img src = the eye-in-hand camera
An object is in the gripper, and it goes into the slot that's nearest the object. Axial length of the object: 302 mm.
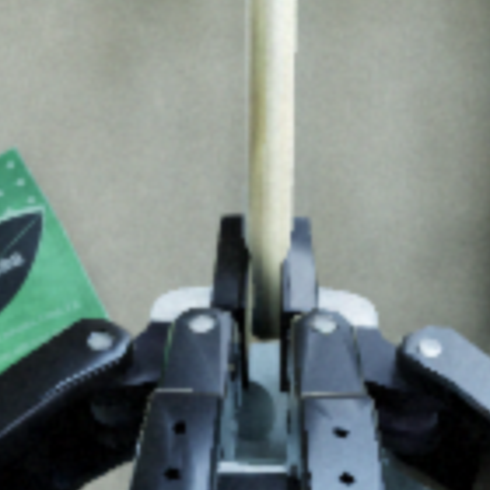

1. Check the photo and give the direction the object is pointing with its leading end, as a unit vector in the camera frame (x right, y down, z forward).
[-0.01, 0.95, 0.32]
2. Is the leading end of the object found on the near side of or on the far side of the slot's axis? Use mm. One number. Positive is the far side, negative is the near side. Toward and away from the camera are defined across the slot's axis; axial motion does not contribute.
4
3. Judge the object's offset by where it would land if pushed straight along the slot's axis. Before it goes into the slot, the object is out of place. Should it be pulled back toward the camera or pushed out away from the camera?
Pulled back
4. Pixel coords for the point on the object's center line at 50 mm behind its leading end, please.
(269, 105)
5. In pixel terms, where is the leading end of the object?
(266, 328)
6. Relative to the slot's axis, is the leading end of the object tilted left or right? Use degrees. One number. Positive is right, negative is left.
4
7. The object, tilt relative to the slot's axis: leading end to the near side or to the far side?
near side
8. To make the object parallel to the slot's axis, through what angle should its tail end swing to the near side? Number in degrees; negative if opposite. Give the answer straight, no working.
8
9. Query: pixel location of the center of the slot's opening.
(250, 409)
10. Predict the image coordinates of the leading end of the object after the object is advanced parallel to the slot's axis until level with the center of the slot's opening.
(260, 400)
